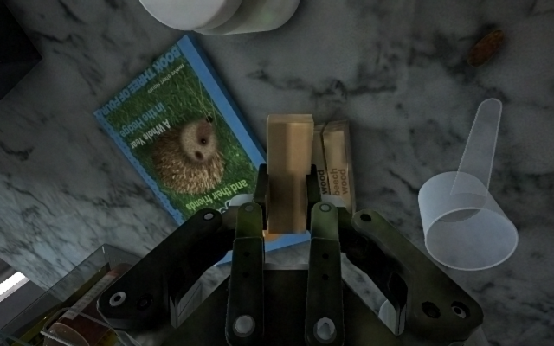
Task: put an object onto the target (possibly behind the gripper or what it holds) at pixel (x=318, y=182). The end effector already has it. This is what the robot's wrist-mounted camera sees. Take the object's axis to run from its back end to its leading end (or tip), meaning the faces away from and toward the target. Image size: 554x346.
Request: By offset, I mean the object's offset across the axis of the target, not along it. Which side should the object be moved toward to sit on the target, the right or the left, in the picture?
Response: right
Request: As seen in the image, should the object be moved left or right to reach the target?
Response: Right
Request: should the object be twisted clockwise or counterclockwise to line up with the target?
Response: counterclockwise
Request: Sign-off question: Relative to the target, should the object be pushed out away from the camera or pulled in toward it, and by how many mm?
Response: Out away from the camera, 14 mm
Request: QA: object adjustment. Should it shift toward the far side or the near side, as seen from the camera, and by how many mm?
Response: Far side, 14 mm
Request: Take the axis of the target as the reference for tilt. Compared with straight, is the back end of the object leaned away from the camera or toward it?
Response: Toward the camera
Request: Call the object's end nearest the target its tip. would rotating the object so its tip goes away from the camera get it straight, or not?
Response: no
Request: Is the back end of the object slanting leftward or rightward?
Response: It slants rightward.
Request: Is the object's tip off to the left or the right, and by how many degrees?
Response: The left, 14.2°
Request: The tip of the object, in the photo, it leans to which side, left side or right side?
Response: left
